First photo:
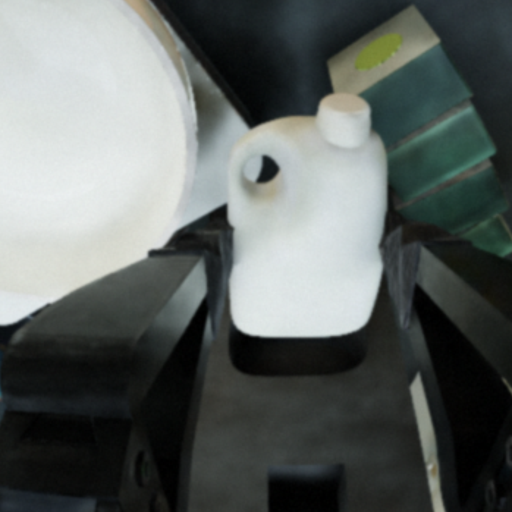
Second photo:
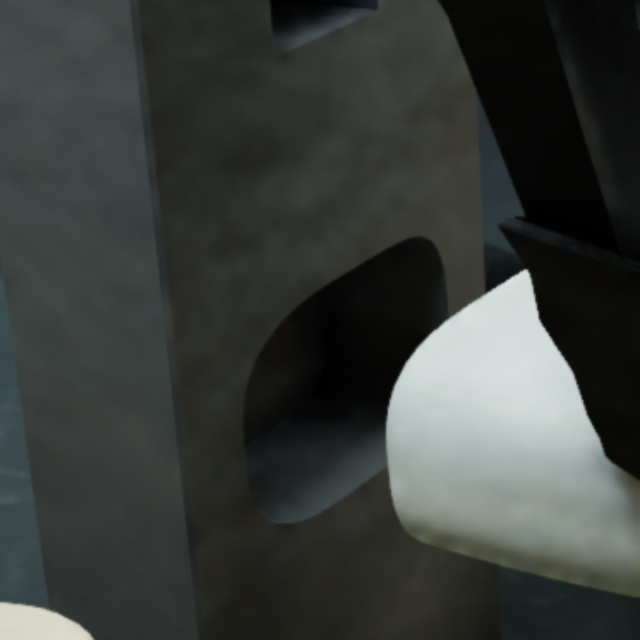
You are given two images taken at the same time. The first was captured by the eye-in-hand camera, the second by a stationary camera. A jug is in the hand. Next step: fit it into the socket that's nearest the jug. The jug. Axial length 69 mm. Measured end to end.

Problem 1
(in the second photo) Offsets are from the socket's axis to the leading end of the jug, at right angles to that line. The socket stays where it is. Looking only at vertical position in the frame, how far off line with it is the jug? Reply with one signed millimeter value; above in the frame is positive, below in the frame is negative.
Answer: +1.6 mm
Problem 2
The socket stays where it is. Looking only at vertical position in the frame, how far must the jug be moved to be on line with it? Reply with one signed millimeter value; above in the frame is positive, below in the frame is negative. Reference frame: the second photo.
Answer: -1.6 mm
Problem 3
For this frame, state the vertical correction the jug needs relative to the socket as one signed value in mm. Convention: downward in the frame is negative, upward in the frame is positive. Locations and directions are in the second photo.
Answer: -1.6 mm
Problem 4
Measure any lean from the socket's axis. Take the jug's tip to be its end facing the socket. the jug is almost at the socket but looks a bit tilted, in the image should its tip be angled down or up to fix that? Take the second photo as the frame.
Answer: its tip should be angled up.
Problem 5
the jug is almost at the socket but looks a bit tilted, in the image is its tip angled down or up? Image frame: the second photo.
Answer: its tip is angled down.
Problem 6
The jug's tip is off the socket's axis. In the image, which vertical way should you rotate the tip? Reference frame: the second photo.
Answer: Up
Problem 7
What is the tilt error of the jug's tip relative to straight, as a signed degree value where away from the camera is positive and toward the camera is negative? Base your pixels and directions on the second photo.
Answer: +2.0°
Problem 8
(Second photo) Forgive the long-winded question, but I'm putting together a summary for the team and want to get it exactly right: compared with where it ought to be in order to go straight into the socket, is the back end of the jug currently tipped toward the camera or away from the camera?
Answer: Toward
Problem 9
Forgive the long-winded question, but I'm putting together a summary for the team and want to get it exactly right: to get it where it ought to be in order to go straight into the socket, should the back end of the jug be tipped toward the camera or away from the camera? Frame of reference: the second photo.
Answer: Away
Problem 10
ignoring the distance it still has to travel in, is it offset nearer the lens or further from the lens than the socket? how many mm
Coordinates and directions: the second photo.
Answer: nearer the lens, 0.7 mm
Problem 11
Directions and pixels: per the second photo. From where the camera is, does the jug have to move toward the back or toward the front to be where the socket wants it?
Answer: back
